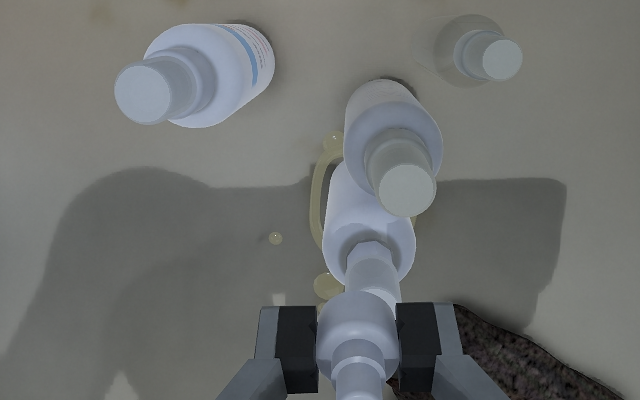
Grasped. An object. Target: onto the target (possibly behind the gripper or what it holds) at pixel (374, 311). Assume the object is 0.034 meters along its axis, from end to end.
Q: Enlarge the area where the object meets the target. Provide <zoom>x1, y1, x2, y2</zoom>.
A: <zoom>240, 180, 460, 400</zoom>
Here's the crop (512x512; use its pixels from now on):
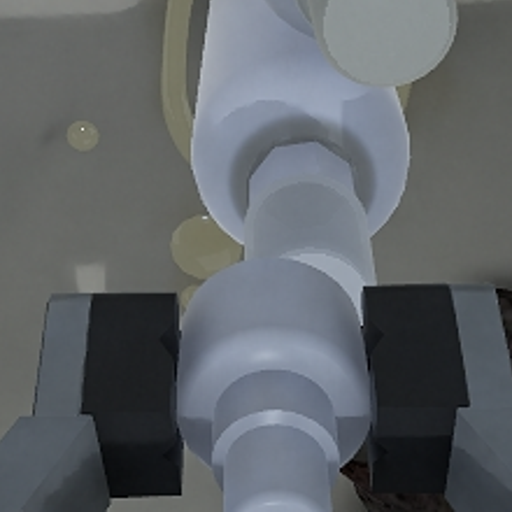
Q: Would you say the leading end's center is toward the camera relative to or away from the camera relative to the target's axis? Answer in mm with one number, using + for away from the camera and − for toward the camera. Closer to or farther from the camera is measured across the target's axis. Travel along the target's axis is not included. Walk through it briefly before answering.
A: Leading end at (270, 336), target at (311, 305)
Gap along the axis ≈ 12.2 mm
Pushed straight on, it lands at (269, 286)
Its miss has a component of 20.5 px toward the camera
Scale that way ≈ 6.82 px/mm
Offset = 20.5 / 6.82 = 3.0 mm
Answer: -3.0
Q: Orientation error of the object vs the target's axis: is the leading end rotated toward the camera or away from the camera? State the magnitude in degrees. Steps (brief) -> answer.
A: If it were straight, the object would be seen about 31° from end-on
It's seen about 34° from end-on
Its tail end leans 34 - 31 = 3° away from the camera, so its leading end points toward the camera
Answer: toward, 3 degrees
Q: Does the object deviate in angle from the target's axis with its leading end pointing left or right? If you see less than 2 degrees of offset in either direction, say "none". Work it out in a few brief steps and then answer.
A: Leading end at (270, 336)
20 mm back along its center line: (274, 444)
If it were straight, that would be at (272, 436)
The difference has a component of 2.1 px right
At about 9.47 px/mm, that's 2.1 / 9.47 = 0.2 mm
Its tail end leans asin(0.2 / 20) = 1° that way, so its leading end points left
Answer: none
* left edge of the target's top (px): (248, 307)
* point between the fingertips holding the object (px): (269, 309)
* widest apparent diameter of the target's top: 126 px
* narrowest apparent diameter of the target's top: 109 px
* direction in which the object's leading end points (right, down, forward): [0.04, -0.36, 0.93]
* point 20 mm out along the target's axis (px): (318, 393)
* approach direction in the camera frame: [0.06, -0.31, 0.95]
